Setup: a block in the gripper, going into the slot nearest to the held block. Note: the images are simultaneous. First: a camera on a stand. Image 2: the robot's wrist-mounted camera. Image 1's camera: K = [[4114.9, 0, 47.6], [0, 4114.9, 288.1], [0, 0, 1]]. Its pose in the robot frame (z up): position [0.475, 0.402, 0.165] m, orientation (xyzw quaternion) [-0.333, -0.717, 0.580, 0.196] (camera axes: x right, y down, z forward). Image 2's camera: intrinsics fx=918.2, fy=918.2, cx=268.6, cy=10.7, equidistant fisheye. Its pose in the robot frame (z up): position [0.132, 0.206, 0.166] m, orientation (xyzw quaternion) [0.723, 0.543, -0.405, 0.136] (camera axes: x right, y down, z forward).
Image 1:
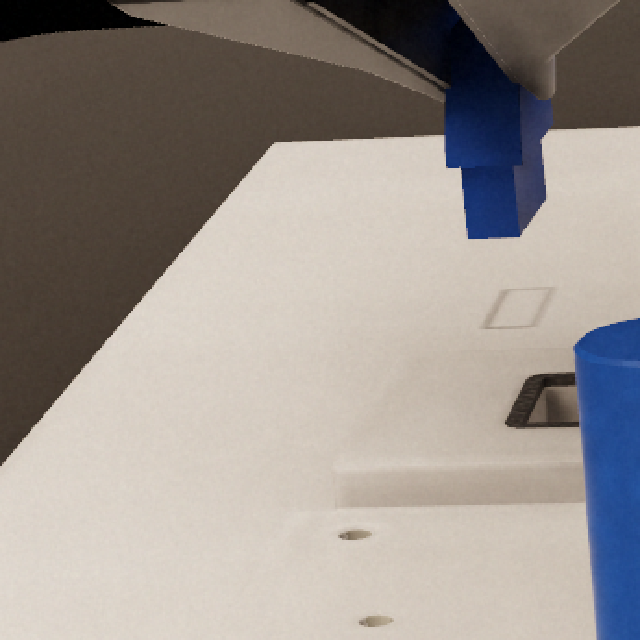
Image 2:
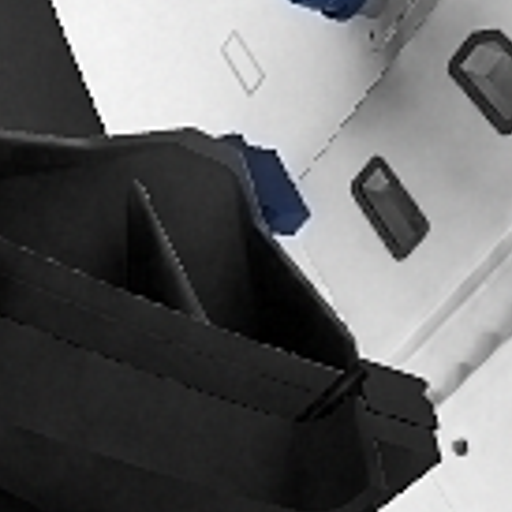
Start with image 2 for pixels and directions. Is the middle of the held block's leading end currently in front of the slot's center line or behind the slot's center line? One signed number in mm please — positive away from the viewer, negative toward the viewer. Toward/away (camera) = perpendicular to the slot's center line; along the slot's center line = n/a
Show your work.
Image 2: leading end at (283, 192), slot at (388, 207)
Image 1: leading end at (507, 218), slot at (561, 399)
Let g be the gap along the axis, d the offset away from image 2's camera, and s the offset downward in image 2
s ≈ 0.1 mm
In image 2 it looks 21.6 mm out along the axis: 0.65 g + 0.76 d = 21.6
In image 1 it looks 23.4 mm out along the axis: 0.96 g + 0.25 d - 0.15 s = 23.4
Solving: g = 21.9 mm, d = 9.7 mm
Answer: 9.7
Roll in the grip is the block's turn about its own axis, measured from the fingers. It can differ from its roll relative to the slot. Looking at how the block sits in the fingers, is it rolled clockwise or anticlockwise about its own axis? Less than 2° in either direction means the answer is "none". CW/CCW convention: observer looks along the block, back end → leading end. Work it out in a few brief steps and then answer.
Across its leading end, its midline runs from (274, 202) to (292, 181)
Square in the fingers, that would run from (274, 203) to (292, 181)
So it's rolled about 1° clockwise
Answer: none
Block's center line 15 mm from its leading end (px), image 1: (496, 103)
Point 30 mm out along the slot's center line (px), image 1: (544, 168)
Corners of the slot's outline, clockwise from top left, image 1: (543, 377), (601, 376), (581, 421), (521, 423)
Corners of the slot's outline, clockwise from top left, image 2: (376, 163), (421, 227), (399, 251), (356, 187)
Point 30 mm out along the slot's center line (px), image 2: (287, 192)
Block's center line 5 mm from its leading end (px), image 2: (265, 189)
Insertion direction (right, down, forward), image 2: [0.73, 0.24, 0.63]
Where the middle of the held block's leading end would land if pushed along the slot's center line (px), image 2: (354, 202)
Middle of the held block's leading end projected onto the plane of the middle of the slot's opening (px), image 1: (520, 383)
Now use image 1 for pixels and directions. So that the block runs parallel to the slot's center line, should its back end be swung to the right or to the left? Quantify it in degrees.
Right, 1°
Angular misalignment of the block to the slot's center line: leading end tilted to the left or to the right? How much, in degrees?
Right, 1°
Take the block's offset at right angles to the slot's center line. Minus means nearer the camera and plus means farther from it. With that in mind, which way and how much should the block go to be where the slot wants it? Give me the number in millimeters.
-8.4 mm
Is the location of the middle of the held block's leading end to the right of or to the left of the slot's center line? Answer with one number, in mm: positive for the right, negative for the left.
-5.0
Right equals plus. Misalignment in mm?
-5.0 mm
